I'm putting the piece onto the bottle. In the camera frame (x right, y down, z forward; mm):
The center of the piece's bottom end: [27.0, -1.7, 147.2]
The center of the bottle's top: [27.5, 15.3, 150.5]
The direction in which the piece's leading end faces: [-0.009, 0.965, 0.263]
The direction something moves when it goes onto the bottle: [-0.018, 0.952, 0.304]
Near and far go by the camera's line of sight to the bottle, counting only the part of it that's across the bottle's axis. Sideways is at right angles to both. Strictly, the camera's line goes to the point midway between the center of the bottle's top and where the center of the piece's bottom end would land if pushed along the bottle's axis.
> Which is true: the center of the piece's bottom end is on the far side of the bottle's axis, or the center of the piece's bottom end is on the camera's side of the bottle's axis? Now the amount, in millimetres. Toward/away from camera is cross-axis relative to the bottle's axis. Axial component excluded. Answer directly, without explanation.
far side, 1.8 mm
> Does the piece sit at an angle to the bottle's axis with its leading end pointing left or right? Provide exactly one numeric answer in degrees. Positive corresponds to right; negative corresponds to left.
1
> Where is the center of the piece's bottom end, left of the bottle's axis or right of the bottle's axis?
left
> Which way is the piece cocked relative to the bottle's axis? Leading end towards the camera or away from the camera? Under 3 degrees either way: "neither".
neither
